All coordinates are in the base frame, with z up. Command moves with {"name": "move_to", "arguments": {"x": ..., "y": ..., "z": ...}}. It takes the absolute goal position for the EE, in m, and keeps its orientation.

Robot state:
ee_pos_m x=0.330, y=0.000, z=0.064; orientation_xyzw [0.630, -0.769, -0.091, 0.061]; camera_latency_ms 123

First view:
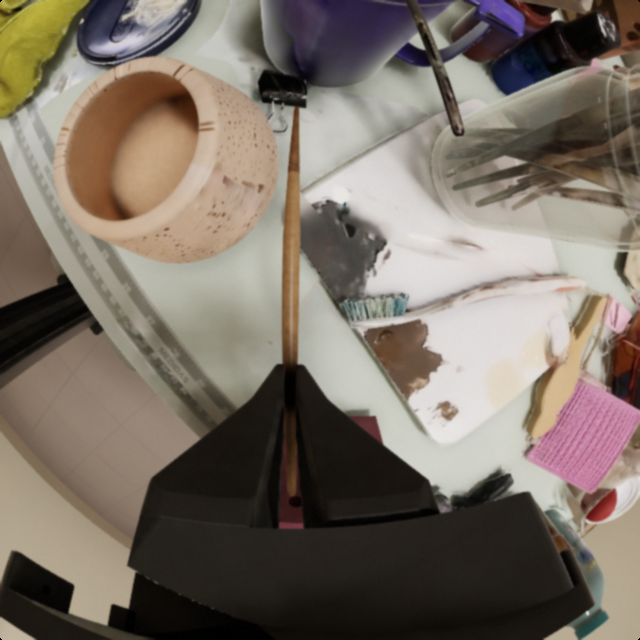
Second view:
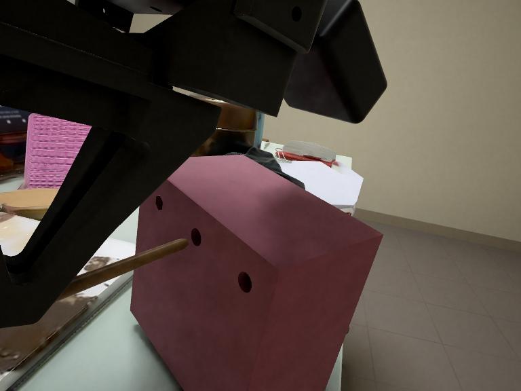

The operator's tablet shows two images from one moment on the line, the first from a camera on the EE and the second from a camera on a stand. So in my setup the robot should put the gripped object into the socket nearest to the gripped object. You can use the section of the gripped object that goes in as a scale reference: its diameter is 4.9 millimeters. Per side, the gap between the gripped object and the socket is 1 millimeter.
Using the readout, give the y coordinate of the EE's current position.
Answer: 0.000 m
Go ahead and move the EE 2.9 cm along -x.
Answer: {"name": "move_to", "arguments": {"x": 0.301, "y": 0.000, "z": 0.064}}
